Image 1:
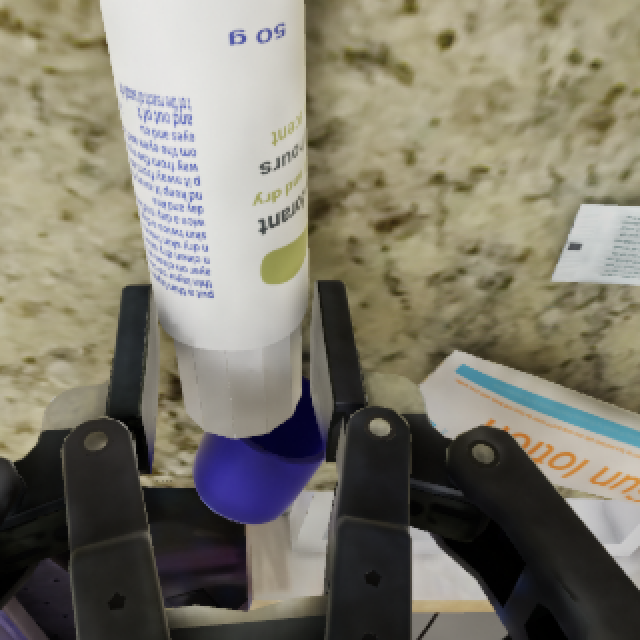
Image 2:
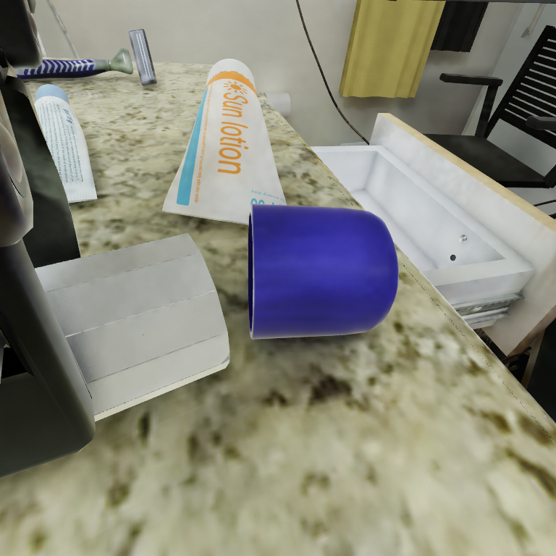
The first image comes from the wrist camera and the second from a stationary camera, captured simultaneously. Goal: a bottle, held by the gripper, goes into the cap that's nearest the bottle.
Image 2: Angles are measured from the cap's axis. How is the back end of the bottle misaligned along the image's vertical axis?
Tilted down
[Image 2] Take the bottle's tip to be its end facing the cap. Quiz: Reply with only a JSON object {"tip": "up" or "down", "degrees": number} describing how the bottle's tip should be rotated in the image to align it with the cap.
{"tip": "down", "degrees": 17}
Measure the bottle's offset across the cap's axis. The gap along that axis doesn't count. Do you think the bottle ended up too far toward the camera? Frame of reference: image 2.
Yes
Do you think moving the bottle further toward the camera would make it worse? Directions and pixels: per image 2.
Yes
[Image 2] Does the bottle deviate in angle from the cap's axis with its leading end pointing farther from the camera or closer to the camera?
Farther
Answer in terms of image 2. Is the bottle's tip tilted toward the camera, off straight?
No.
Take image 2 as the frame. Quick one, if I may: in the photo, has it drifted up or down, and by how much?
Down, 7.2 mm
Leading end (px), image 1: (242,391)
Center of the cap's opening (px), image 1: (282,410)
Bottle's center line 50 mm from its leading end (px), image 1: (228,244)
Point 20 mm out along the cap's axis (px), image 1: (308,366)
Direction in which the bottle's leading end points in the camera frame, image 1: [0.00, 0.78, 0.62]
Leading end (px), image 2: (203,300)
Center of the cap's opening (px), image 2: (250,272)
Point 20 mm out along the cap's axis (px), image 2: (178,272)
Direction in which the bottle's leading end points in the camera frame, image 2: [0.87, -0.28, 0.40]
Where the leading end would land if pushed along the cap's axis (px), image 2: (253,300)
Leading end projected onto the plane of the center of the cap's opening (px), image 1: (228,417)
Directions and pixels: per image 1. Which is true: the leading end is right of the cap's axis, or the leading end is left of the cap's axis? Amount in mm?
Left, 12.6 mm
